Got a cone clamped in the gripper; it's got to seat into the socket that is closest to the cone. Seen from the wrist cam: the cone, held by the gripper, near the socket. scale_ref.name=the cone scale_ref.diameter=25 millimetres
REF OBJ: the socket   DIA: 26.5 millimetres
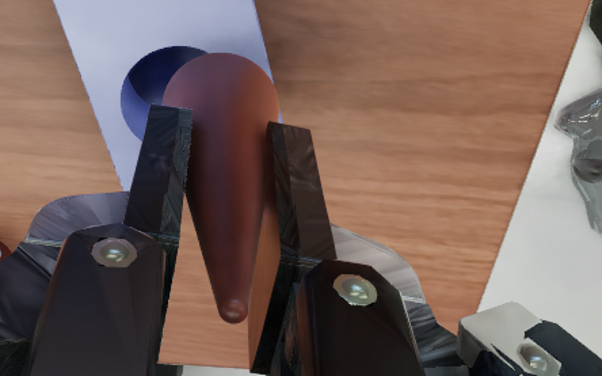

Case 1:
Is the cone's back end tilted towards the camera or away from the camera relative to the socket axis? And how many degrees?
Towards, 9 degrees
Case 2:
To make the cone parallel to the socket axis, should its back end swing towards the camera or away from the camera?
Away
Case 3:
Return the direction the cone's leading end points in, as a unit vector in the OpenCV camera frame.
[0.00, -0.28, 0.96]
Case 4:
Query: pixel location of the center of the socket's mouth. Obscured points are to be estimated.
(179, 101)
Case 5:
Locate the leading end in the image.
(220, 110)
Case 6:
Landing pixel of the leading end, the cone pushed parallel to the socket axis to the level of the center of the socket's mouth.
(218, 94)
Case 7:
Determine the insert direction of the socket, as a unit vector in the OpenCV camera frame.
[-0.03, -0.43, 0.90]
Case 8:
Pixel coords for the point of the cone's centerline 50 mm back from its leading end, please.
(228, 211)
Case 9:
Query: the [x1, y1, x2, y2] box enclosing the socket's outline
[120, 45, 238, 153]
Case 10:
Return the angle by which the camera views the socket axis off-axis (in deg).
25 degrees
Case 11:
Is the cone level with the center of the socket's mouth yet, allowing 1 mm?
No
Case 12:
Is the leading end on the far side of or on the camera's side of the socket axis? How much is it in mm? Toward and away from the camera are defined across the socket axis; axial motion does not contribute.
Camera's side, 1.4 mm
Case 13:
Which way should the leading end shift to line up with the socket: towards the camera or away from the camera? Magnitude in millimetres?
Away, 1.4 mm
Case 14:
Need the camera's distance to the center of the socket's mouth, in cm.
15.4 cm
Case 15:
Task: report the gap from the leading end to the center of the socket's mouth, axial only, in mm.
8.4 mm
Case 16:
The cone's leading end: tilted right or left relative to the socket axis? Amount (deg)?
Right, 1 degree
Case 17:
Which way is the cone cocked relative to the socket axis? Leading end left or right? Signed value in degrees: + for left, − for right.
-1
